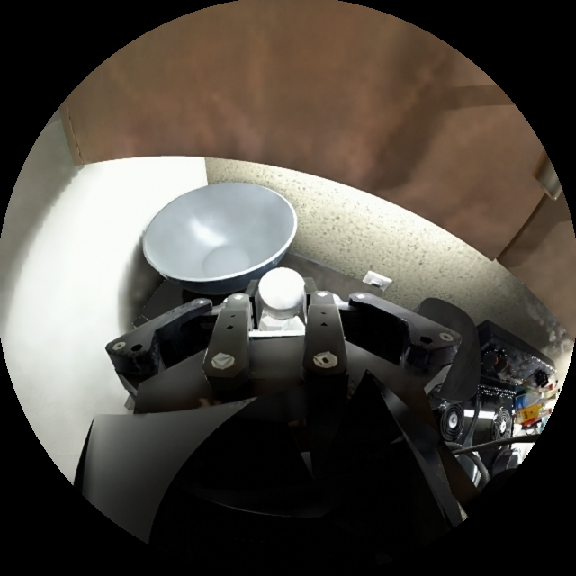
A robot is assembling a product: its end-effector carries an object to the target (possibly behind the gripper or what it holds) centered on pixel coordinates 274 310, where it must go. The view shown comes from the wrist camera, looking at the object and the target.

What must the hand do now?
Tilt the object's back end 5° right and 14° away from the camera, pivoting on its lower end. Move the object 5 mm left and 5 mm towards the camera. Then guide it straight on.

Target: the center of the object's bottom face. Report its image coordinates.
(282,299)

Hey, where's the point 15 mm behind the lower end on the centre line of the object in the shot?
(281,292)

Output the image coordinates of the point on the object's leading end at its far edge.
(284,279)

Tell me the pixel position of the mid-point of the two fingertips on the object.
(282,291)

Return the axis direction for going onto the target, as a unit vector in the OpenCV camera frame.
[-0.10, 0.56, 0.82]

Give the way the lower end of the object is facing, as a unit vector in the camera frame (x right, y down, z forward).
[0.01, 0.36, 0.93]

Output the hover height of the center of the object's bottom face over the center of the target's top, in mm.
8

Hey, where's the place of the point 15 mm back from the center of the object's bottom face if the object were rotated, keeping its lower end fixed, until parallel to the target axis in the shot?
(284,287)

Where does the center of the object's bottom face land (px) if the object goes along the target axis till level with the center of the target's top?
(281,305)

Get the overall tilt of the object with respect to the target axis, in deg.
15
